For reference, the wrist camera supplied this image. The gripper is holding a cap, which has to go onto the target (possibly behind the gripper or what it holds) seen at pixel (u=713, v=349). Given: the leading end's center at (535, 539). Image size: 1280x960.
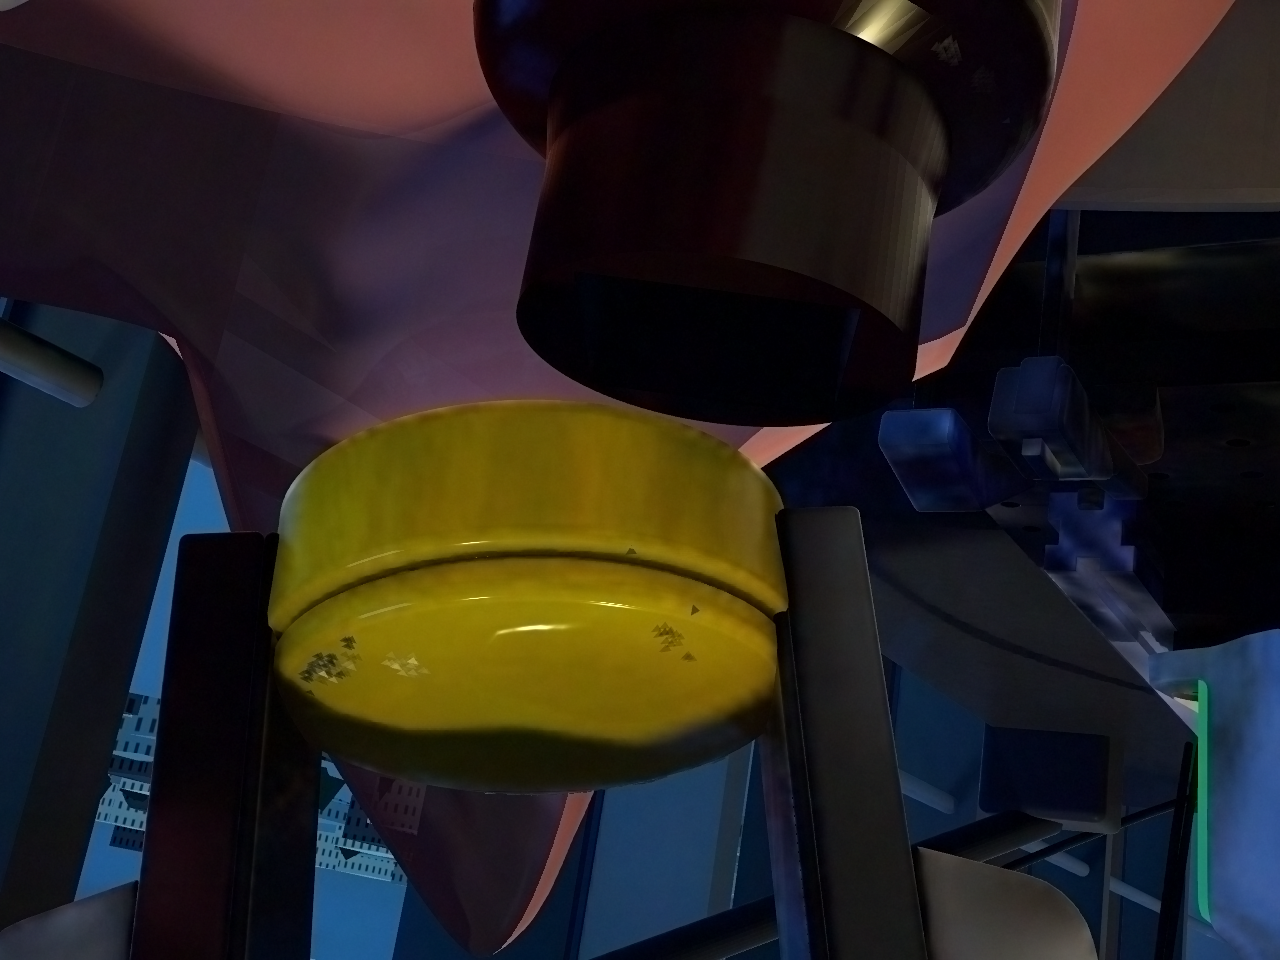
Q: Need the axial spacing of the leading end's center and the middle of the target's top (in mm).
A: 16 mm
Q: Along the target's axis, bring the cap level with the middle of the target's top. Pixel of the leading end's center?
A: (569, 360)
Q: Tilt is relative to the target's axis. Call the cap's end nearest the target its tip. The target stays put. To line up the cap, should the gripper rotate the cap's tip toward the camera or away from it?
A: Rotate the tip 13° toward the camera.
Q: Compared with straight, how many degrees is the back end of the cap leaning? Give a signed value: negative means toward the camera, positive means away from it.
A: -13°
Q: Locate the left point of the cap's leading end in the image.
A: (280, 534)
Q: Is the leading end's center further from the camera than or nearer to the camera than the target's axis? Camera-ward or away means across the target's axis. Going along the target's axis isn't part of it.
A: Further
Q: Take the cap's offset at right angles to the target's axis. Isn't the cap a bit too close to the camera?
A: No
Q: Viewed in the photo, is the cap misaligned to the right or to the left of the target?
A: Left
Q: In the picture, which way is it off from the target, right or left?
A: left
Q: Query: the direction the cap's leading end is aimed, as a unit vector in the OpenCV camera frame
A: [-0.03, -0.86, 0.51]
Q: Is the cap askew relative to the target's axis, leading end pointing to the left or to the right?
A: Left
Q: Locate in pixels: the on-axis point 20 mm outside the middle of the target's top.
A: (675, 592)
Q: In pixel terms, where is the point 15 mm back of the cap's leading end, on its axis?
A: (535, 715)
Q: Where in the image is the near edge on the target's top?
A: (740, 257)
